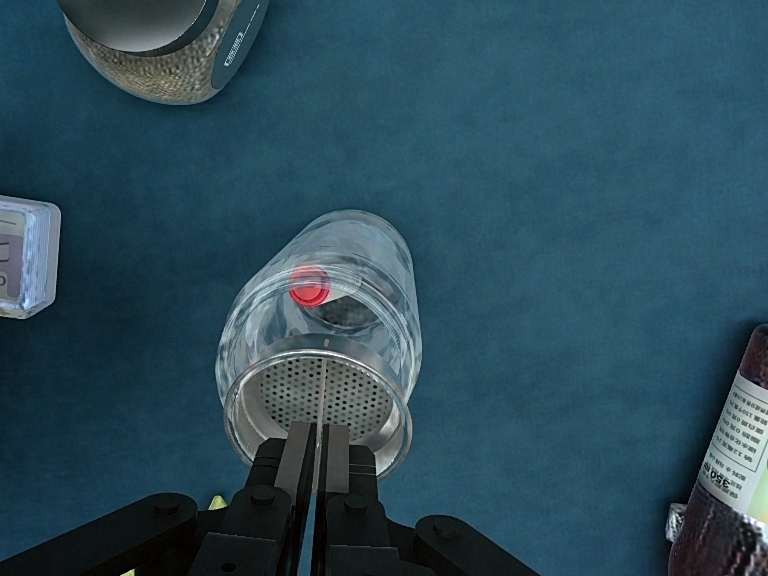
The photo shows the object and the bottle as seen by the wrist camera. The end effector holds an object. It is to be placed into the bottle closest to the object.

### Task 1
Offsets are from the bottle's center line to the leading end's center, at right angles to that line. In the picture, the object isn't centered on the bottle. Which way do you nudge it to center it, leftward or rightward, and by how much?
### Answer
Leftward, 5 mm
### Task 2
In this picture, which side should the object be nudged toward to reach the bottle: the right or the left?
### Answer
It should be nudged toward the left.
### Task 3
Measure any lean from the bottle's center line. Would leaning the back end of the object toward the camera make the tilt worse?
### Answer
No
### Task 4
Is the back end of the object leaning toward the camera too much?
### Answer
No
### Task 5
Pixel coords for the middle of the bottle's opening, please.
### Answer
x=313, y=375
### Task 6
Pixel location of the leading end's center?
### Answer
x=324, y=395
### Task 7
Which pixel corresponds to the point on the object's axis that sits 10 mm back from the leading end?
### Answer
x=319, y=419
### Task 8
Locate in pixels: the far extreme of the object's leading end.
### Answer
x=304, y=449
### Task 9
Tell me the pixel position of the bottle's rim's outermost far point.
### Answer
x=287, y=455
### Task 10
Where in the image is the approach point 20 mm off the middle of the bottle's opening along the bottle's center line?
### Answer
x=305, y=397
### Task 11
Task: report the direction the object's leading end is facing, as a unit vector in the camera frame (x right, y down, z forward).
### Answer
[0.07, -0.52, 0.85]
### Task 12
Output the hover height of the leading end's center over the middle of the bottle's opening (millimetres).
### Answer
14
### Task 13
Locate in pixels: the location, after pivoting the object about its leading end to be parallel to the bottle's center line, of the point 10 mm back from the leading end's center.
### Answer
x=320, y=407
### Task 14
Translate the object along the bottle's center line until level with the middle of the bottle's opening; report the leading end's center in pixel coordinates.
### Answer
x=328, y=380
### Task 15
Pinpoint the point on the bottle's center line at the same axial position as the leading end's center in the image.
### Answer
x=307, y=389
